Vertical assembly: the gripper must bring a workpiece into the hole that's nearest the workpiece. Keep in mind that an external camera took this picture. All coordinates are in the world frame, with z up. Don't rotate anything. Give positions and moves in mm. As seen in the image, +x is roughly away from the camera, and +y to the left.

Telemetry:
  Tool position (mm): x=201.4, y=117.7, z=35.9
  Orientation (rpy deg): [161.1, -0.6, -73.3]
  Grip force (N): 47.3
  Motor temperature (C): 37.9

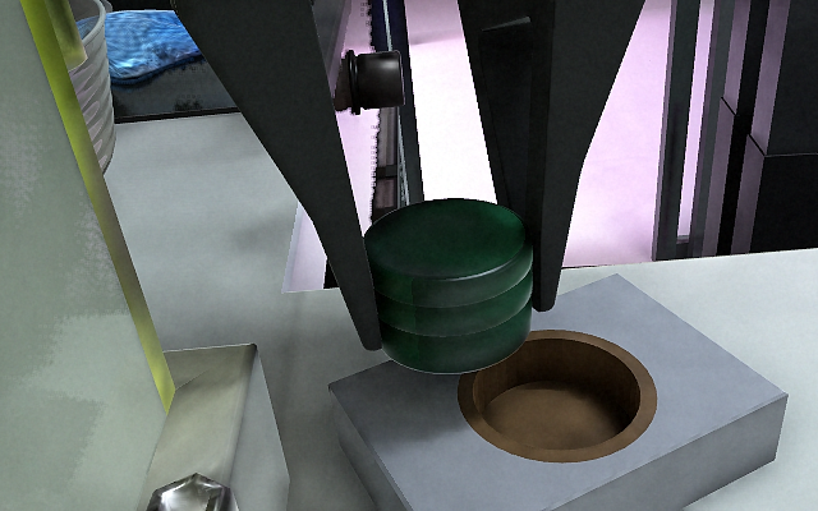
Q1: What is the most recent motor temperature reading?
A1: 37.9 C

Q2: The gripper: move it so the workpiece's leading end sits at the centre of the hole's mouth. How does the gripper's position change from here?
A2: x=-5.9, y=-21.6, z=-14.3
